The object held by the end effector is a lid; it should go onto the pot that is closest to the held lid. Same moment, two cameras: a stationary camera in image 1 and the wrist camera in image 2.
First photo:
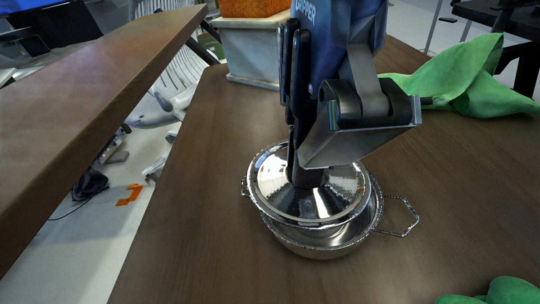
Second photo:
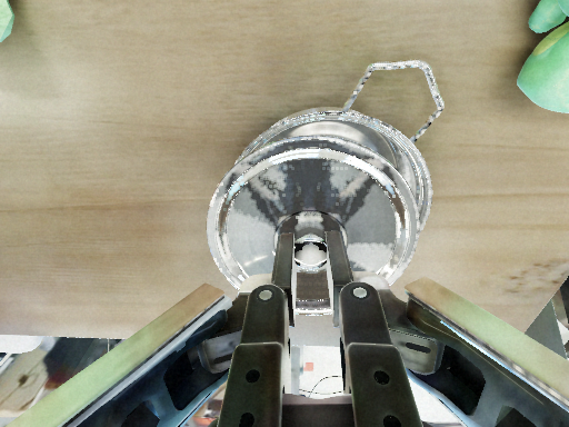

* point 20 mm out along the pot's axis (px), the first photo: (316, 174)
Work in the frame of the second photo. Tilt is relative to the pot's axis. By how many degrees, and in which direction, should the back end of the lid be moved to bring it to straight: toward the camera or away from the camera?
7°, away from the camera
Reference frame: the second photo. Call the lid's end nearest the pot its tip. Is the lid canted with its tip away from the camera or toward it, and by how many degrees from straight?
Tip away from the camera, 7°
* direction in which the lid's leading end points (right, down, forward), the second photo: [0.06, -0.48, 0.87]
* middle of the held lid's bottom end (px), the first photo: (306, 176)
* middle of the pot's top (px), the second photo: (325, 213)
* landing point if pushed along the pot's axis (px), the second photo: (309, 224)
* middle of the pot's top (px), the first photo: (316, 190)
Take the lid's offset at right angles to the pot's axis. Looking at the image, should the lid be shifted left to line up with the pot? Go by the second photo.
No
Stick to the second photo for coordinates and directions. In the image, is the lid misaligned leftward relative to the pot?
Yes
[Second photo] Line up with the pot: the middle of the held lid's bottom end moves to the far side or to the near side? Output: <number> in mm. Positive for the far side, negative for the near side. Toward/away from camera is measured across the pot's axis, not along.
-6.0
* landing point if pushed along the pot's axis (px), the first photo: (307, 185)
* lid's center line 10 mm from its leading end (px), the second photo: (310, 251)
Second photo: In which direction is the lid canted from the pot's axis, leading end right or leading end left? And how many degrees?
1° left
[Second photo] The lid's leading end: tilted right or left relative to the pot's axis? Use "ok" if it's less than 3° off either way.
ok
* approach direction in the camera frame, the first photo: [0.15, 0.75, 0.65]
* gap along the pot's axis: 11.2 mm
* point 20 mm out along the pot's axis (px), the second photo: (327, 240)
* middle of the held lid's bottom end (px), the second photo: (310, 238)
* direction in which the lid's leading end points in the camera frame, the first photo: [0.03, 0.76, 0.65]
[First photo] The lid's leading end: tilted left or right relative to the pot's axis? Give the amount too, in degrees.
7° left
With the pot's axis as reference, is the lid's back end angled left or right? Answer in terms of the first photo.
right
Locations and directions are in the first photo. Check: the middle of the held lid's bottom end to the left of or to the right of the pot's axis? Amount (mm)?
7.8 mm left
